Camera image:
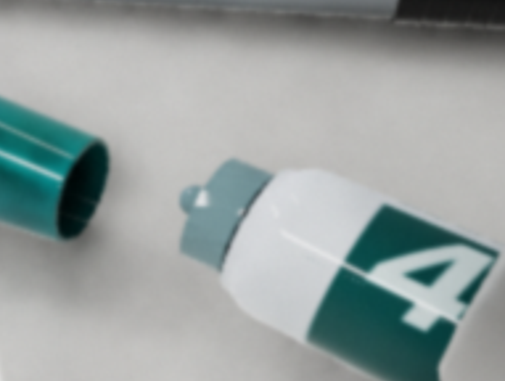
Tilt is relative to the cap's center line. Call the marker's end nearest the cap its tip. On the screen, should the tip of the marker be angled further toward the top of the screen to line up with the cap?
No
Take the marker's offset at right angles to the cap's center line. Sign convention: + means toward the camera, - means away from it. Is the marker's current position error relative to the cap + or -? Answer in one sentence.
The error is +.
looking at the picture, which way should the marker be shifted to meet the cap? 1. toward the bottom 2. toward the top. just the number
1
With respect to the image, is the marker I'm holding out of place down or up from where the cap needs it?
up
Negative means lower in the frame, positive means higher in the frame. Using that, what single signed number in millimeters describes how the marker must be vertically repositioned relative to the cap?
-3.7 mm
